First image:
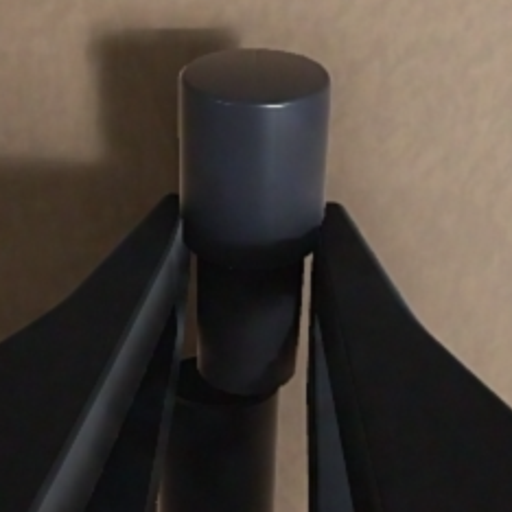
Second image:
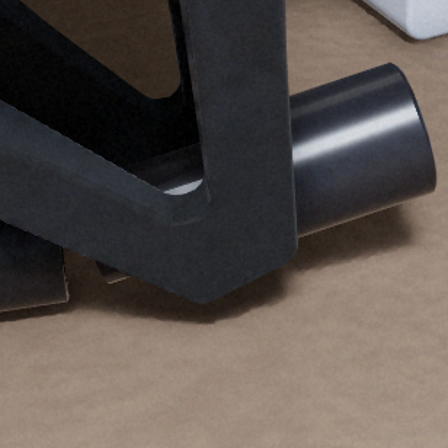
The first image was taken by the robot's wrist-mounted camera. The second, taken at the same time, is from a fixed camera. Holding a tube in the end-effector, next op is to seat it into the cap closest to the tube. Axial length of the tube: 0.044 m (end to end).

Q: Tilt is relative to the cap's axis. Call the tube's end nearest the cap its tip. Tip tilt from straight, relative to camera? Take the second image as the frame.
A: 9° away from the camera.
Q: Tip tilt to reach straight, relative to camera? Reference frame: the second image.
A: 9° toward the camera.
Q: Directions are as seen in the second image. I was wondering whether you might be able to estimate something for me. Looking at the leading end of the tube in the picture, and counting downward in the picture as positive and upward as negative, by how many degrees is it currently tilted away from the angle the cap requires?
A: +10°
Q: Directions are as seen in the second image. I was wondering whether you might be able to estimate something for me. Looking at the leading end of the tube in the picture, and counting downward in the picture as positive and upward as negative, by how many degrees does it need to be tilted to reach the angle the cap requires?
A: -10°
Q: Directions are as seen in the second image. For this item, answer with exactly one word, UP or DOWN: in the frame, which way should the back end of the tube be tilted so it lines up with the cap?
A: DOWN
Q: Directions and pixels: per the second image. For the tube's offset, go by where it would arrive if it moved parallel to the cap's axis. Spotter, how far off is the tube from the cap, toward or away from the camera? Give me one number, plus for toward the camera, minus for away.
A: +5.0 mm
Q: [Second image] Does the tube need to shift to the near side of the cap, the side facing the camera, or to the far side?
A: far
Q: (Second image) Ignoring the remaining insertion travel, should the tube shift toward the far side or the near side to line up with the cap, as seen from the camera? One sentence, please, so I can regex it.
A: It should shift toward the far side.
